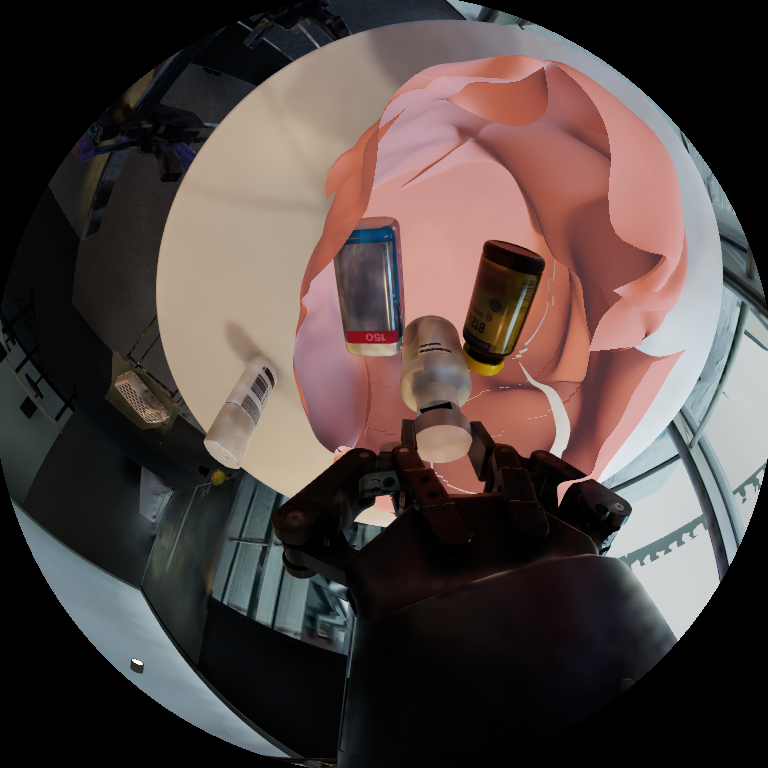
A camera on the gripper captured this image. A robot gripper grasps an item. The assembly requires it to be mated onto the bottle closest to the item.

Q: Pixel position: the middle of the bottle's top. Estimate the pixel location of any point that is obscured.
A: x=438, y=415
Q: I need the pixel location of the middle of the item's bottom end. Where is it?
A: x=440, y=429
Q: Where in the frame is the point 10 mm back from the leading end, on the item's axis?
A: x=441, y=441
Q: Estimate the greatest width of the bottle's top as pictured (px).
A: 44 px
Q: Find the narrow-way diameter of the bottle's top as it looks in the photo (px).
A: 28 px
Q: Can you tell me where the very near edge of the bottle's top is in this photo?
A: x=437, y=400
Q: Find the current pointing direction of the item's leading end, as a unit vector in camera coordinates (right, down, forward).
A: [0.09, -0.63, 0.77]
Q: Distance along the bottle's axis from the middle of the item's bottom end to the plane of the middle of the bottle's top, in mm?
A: 13.9 mm
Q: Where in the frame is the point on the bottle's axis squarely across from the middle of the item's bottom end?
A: x=440, y=431
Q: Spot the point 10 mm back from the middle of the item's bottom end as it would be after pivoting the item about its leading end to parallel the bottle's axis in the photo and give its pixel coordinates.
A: x=441, y=442
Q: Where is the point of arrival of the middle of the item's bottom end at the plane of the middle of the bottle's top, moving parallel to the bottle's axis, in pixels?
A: x=438, y=413
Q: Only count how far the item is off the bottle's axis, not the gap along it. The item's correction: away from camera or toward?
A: Away from the camera.
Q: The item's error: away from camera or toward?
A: Toward the camera.
